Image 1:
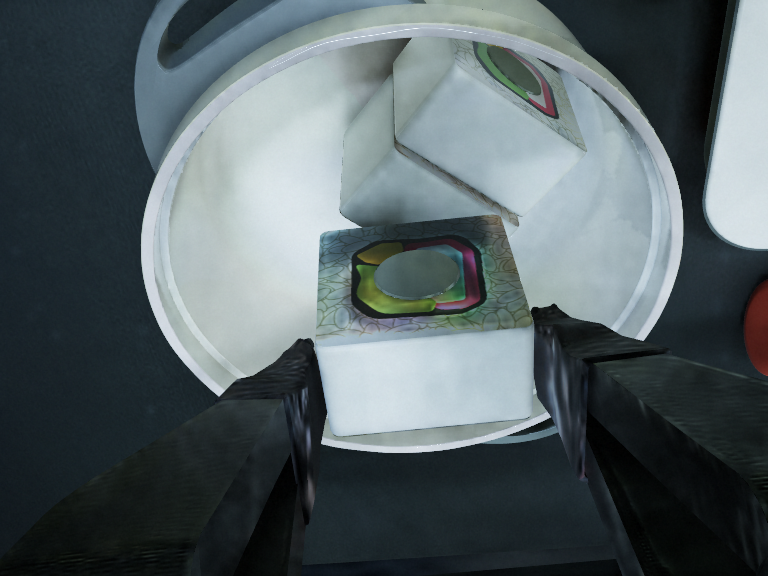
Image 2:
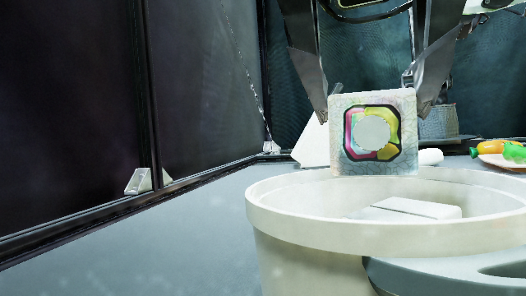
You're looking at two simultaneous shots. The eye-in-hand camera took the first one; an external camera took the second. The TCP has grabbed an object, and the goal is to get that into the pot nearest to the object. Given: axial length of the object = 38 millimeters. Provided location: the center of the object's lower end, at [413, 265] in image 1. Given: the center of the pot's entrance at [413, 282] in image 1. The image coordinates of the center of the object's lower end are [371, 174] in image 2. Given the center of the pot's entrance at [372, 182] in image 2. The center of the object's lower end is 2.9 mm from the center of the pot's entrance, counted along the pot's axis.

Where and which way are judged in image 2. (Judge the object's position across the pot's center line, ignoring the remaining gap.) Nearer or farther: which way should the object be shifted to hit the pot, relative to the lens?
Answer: Nearer

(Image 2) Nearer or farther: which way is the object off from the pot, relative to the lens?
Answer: Farther

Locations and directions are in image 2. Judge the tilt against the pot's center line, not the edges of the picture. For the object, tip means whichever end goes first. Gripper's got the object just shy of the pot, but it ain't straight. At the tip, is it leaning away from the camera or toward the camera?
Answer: Toward
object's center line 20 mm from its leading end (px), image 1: [421, 323]
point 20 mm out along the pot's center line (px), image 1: [419, 345]
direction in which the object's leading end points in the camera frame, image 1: [-0.04, -0.58, 0.82]
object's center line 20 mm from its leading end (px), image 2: [370, 132]
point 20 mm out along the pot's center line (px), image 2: [370, 138]
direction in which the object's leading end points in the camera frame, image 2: [0.04, 1.00, -0.01]
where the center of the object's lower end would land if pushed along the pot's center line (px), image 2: [372, 180]
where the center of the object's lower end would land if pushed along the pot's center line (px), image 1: [412, 257]
